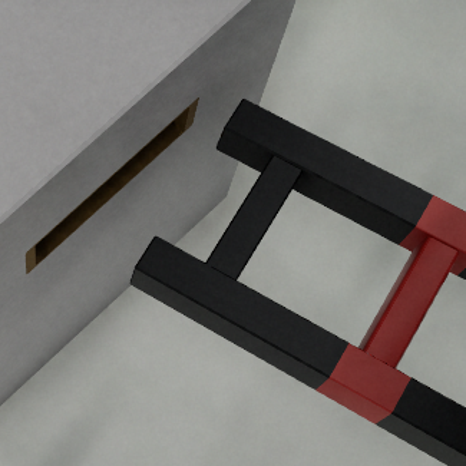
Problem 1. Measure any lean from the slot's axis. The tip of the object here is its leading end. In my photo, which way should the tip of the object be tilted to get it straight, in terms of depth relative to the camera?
Away from the camera
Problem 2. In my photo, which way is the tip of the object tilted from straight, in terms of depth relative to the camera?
Toward the camera
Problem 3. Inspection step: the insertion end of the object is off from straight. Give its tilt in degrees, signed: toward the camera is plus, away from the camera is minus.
8°
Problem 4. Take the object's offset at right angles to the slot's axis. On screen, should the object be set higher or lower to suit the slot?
lower
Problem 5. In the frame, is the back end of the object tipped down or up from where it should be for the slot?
up
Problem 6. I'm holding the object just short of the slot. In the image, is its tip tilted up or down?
Down
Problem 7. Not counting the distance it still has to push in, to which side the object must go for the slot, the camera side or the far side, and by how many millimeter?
To the far side, 1.7 mm.
